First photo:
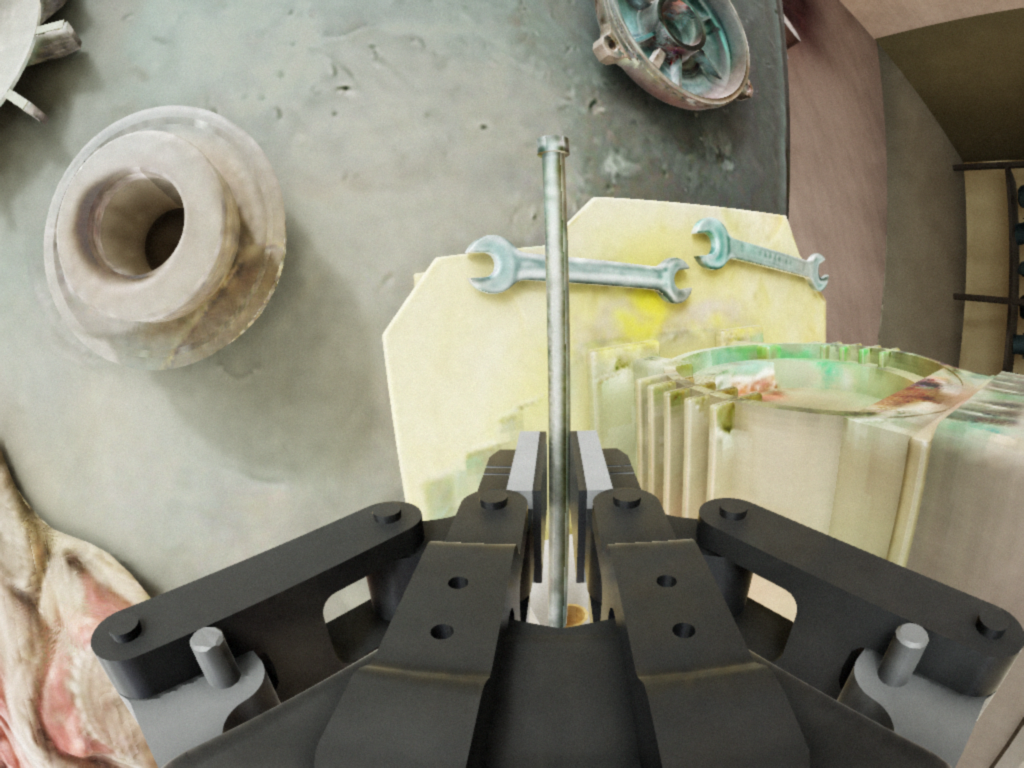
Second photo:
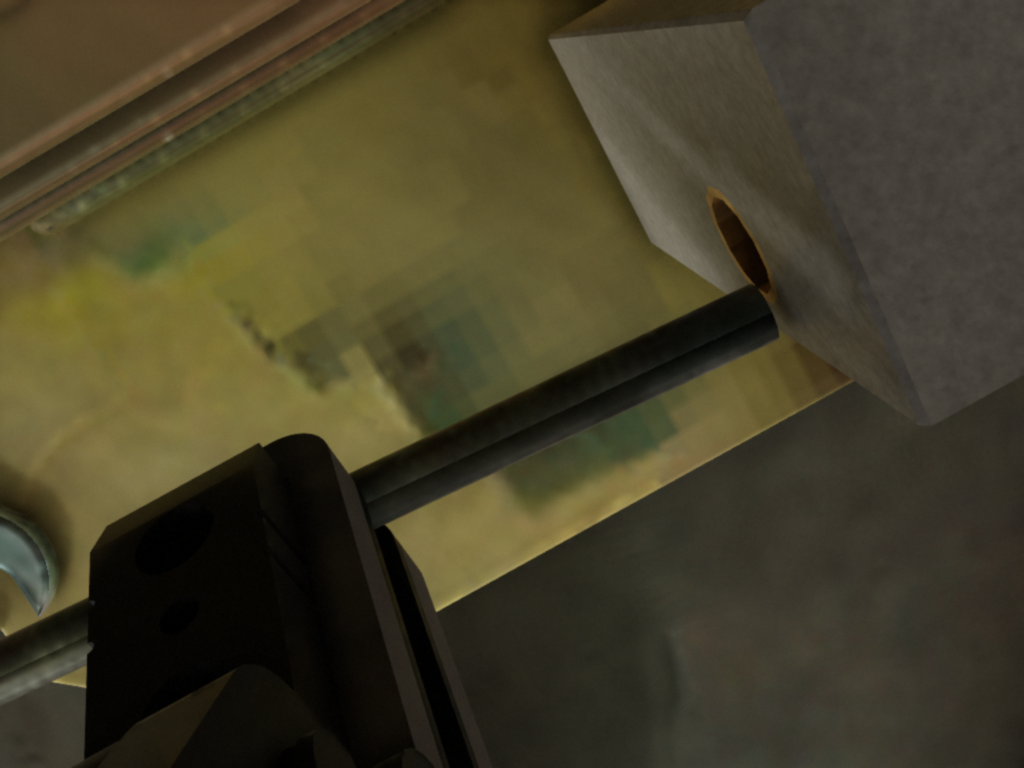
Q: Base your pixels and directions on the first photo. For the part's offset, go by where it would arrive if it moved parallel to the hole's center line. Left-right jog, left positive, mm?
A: -4 mm
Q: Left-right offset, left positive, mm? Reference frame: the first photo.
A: 4 mm
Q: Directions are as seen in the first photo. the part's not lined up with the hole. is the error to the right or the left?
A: to the left
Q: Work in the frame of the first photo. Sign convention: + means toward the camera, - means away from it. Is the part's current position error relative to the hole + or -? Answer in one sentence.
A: The error is +.
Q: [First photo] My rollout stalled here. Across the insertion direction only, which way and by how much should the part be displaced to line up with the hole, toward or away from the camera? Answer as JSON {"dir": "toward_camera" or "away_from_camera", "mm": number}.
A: {"dir": "away_from_camera", "mm": 6}
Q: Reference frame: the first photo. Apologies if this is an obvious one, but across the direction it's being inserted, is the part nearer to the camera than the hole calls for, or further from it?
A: nearer
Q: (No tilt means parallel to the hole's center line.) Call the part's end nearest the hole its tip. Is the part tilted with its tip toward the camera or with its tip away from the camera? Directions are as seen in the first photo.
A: It's tilted 2.5° with its tip toward the camera.
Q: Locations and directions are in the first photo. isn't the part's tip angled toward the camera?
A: yes
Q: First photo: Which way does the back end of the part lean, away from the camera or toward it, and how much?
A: Away from the camera, 2.5 degrees.
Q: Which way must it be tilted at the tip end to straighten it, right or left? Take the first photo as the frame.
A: right
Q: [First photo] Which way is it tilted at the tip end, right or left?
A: left
